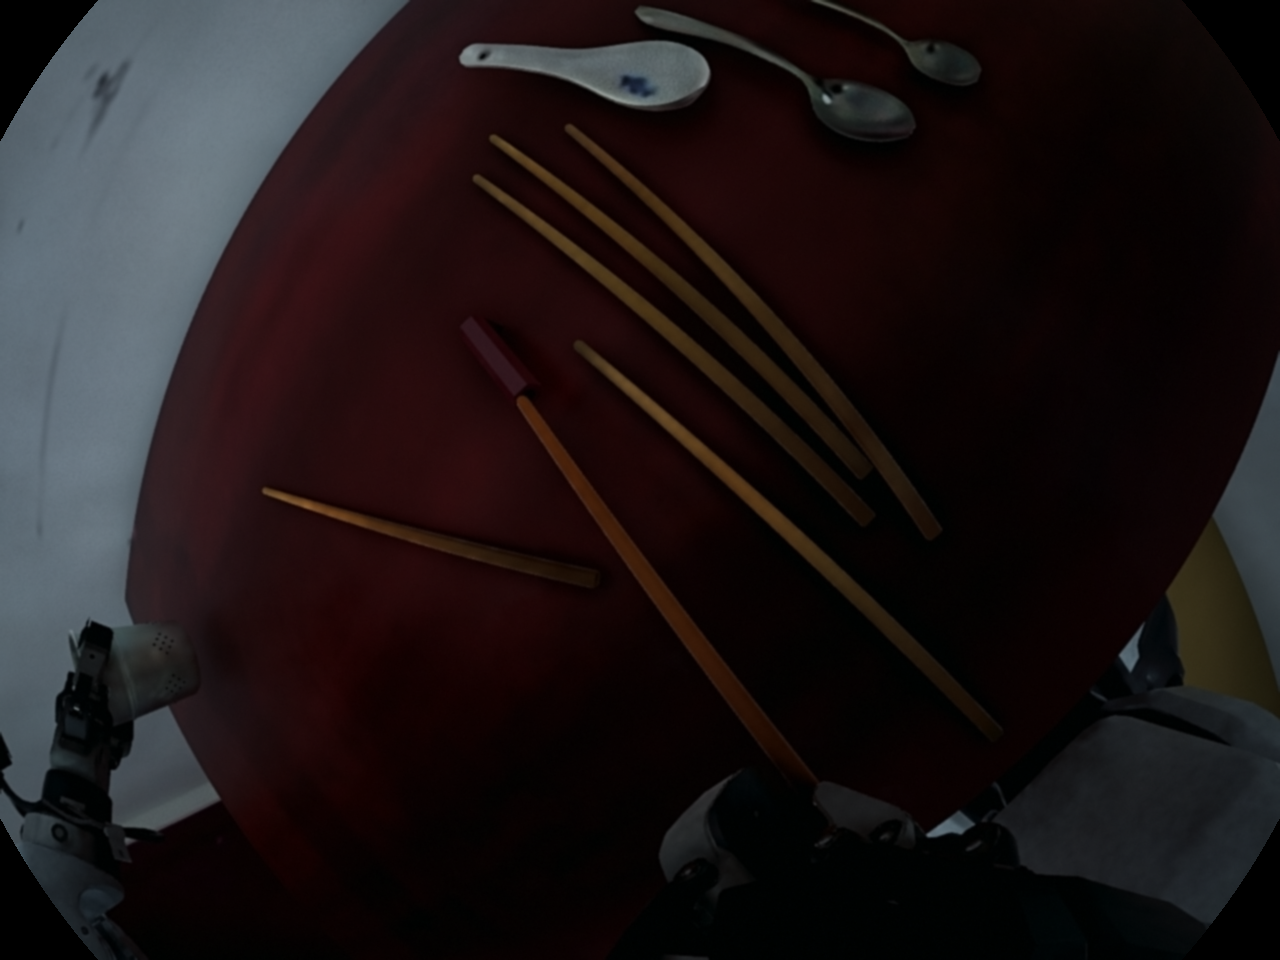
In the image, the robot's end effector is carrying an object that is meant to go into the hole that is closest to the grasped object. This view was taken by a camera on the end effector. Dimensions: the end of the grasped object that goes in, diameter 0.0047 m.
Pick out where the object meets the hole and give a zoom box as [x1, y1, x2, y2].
[470, 360, 570, 460]
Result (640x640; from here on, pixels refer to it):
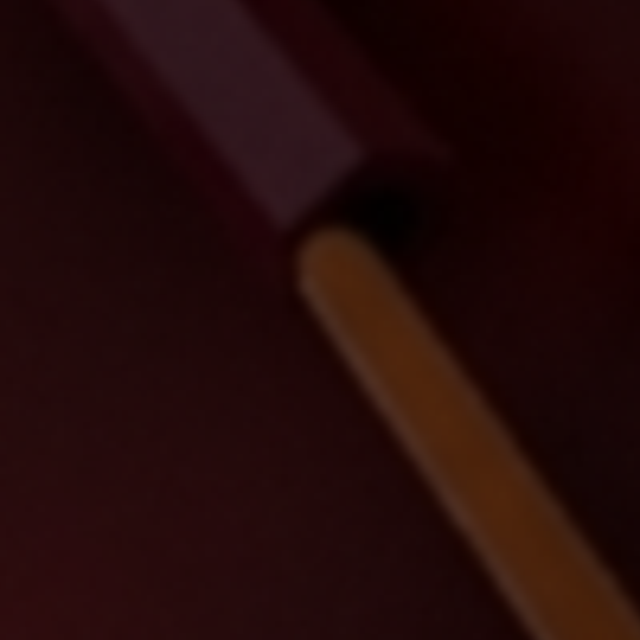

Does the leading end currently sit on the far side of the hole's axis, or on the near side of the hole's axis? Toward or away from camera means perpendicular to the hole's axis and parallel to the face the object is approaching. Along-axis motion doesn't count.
near side

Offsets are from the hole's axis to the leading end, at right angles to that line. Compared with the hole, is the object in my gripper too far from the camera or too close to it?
It's too close to the camera.

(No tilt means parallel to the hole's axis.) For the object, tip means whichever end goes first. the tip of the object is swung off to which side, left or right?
right

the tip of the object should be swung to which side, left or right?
left

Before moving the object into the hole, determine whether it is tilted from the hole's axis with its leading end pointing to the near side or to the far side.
near side

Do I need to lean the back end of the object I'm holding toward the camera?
Yes.
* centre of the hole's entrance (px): (369, 231)
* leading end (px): (323, 248)
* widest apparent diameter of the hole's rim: 113 px
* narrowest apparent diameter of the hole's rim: 67 px
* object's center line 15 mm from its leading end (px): (454, 437)
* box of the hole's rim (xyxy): [321, 186, 416, 275]
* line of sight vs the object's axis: 55°
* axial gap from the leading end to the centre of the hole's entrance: 0.21 cm
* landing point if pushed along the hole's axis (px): (304, 224)
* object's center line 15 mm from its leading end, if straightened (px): (462, 421)
